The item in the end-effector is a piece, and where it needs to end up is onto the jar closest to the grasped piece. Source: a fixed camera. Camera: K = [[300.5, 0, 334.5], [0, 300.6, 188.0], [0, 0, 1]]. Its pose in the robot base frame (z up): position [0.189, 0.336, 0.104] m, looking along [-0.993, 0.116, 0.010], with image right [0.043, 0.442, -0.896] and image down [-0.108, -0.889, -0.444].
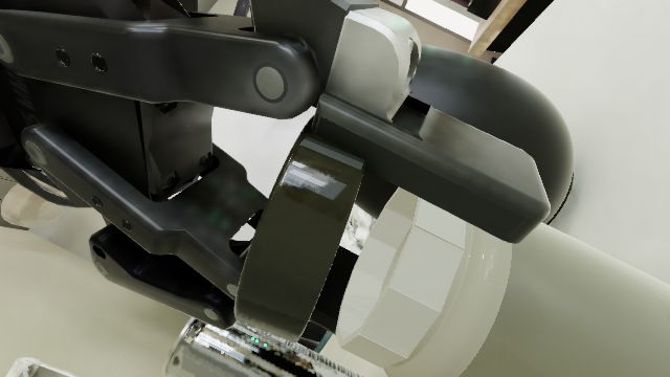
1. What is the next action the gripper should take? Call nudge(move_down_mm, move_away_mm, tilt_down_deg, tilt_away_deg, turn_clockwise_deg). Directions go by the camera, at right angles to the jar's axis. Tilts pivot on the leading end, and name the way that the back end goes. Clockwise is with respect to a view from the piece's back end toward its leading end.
nudge(0.2, 0.4, -6, 0, 0)
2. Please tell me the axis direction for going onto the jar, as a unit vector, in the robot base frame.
[0.00, 0.00, -1.00]
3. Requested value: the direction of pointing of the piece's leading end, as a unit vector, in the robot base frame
[0.00, 0.10, -1.00]
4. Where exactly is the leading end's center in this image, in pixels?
[334, 231]
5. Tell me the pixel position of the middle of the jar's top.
[375, 253]
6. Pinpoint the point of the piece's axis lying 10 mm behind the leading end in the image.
[290, 215]
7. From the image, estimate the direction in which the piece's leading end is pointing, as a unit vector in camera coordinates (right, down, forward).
[0.94, 0.35, 0.01]
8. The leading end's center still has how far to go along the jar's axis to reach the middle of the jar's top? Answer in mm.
9.9 mm
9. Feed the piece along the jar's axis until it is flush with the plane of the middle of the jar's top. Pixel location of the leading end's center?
[376, 252]
